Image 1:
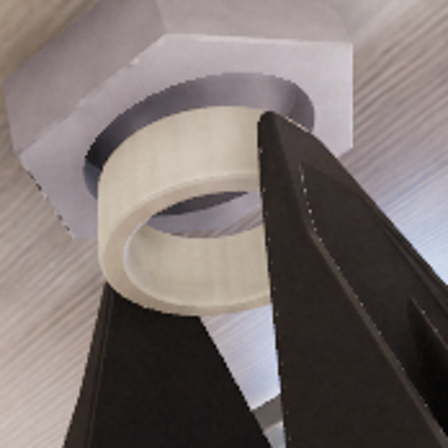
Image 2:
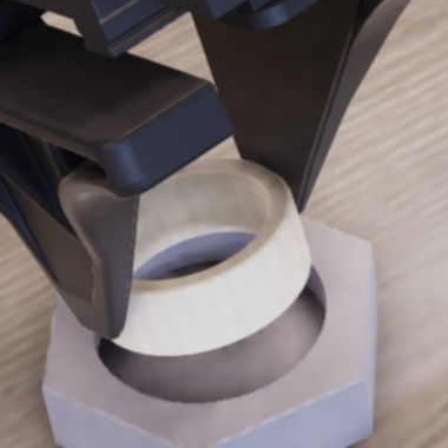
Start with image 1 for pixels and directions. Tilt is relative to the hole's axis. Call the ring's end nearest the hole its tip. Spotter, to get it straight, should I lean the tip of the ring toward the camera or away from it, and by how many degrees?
Toward the camera, 10°
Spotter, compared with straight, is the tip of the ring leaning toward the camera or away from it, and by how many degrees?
Away from the camera, 10°
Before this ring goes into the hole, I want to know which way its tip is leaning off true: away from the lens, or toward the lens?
Away from the lens
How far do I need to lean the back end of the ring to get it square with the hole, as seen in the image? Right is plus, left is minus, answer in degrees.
9°
